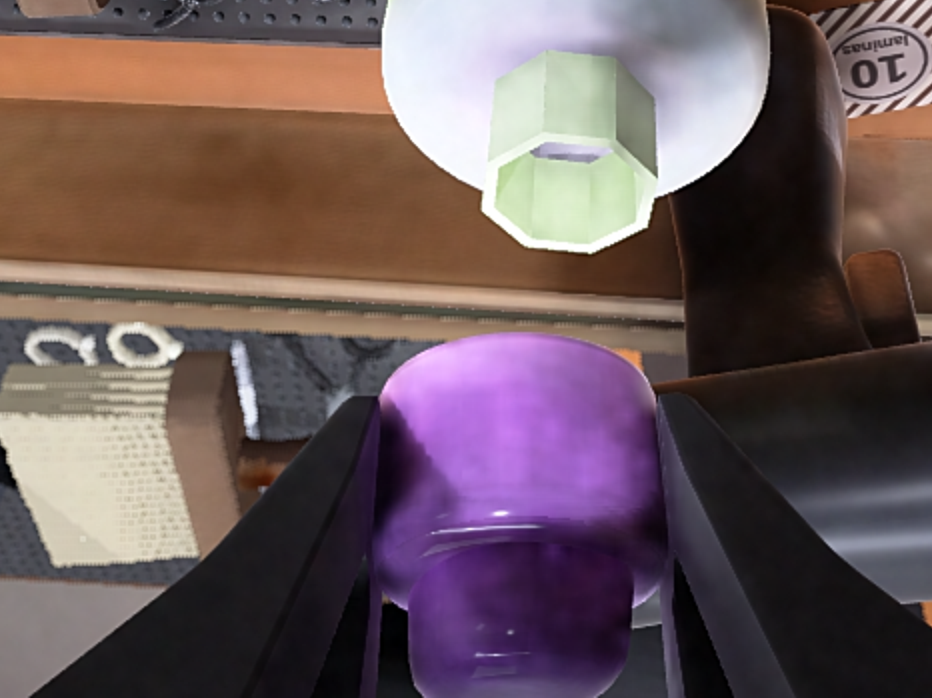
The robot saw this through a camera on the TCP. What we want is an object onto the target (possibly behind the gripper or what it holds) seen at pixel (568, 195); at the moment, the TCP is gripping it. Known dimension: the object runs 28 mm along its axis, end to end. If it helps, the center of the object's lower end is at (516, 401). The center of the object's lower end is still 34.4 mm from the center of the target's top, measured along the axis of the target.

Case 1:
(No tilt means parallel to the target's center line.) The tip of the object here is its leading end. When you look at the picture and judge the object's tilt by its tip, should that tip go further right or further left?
The tip should go further right.
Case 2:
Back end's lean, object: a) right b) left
a
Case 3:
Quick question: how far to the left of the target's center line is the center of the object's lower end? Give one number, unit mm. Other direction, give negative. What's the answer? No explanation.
+4.5
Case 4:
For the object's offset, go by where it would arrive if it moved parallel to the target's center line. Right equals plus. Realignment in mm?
4.5 mm
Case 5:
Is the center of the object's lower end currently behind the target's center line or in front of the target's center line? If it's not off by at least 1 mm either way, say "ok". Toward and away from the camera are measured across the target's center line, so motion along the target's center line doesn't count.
In front
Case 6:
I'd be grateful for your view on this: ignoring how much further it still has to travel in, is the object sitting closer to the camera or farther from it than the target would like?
closer
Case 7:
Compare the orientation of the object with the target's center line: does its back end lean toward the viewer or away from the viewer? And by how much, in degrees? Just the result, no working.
4° away
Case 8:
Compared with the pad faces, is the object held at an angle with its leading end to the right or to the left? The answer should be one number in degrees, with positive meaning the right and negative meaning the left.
-1
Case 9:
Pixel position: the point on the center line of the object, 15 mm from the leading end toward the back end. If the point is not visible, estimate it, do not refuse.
(520, 549)
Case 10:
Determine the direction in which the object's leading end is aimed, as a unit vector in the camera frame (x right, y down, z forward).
[-0.01, -0.74, 0.67]
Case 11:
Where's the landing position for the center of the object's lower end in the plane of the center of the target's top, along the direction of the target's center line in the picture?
(533, 155)
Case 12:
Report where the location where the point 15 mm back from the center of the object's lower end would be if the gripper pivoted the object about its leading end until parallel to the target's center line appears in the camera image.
(506, 543)
